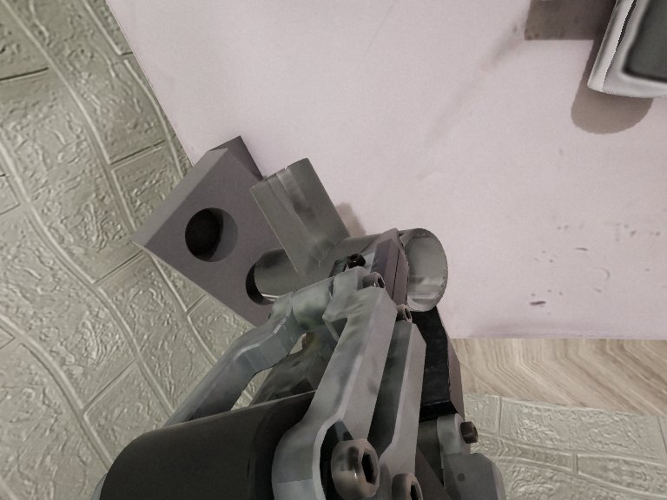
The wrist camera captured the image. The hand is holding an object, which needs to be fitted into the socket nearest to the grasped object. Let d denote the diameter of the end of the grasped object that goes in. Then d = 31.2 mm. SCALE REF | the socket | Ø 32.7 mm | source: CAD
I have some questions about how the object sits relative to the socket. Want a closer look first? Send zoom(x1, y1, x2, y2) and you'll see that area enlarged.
zoom(180, 190, 350, 360)
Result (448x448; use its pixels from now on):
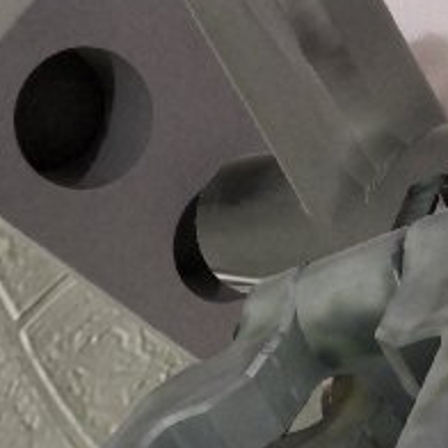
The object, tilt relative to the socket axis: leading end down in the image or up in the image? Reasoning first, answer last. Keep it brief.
Leading end at (258, 223)
30 mm back along its center line: (335, 220)
If it were straight, that would be at (337, 250)
The difference has a component of 27.0 px up in the image
At about 5.01 px/mm, that's 27.0 / 5.01 = 5.4 mm
Its rear end leans asin(5.4 / 30) = 10° that way, so its leading end points down in the image
Answer: down
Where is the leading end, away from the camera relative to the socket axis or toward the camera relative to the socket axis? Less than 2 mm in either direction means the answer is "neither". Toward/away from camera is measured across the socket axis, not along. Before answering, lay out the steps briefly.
Leading end at (258, 223), socket at (231, 240)
Gap along the axis ≈ 32.1 mm
Pushed straight in, it lands at (189, 200)
Its miss has a component of 53.7 px toward the camera
Scale that way ≈ 3.44 px/mm
Offset = 53.7 / 3.44 = 15.6 mm
Answer: toward
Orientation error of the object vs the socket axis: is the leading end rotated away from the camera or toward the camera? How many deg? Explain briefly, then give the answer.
Leading end at (258, 223)
30 mm back along its center line: (335, 220)
If it were straight, that would be at (337, 250)
The difference has a component of 10.4 px toward the camera
At about 3.94 px/mm, that's 10.4 / 3.94 = 2.6 mm
Its rear end leans asin(2.6 / 30) = 5° that way, so its leading end points away from the camera
Answer: away, 5°
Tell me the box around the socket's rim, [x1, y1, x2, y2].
[173, 177, 285, 302]
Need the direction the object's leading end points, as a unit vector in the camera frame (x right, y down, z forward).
[-0.62, 0.07, 0.78]
